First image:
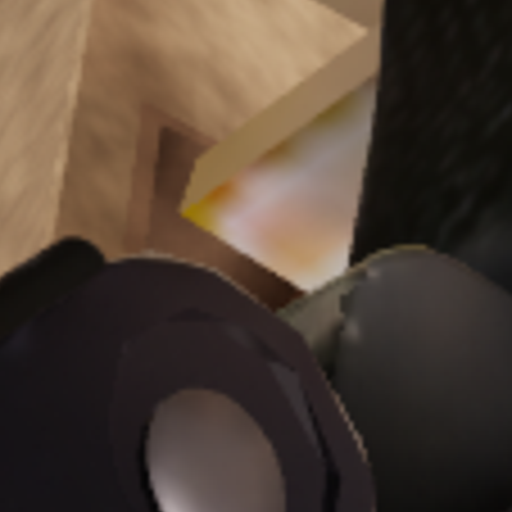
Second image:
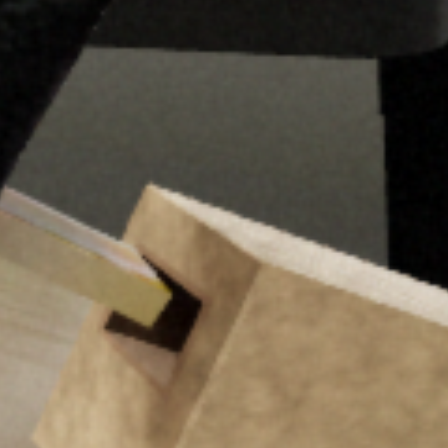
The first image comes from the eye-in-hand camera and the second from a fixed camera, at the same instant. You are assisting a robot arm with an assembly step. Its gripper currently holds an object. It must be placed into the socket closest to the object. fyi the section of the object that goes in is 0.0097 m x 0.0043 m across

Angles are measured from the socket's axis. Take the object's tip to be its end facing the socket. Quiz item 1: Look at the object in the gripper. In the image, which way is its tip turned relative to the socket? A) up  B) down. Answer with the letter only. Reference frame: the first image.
A
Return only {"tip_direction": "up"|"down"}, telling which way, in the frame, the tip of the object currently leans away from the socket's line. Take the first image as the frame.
{"tip_direction": "up"}
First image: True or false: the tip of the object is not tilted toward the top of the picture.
False
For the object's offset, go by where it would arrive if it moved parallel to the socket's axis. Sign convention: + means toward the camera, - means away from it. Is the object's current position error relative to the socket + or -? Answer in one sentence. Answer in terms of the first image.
The error is +.
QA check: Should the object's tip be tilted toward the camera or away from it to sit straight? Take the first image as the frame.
The tip should be tilted 3° toward the camera.
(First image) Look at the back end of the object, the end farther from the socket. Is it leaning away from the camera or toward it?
Toward it
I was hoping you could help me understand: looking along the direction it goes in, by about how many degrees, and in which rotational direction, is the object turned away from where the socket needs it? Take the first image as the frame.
9° clockwise
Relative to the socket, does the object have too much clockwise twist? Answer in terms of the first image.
Yes.
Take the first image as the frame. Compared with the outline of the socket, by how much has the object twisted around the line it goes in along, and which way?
Clockwise, 9°.
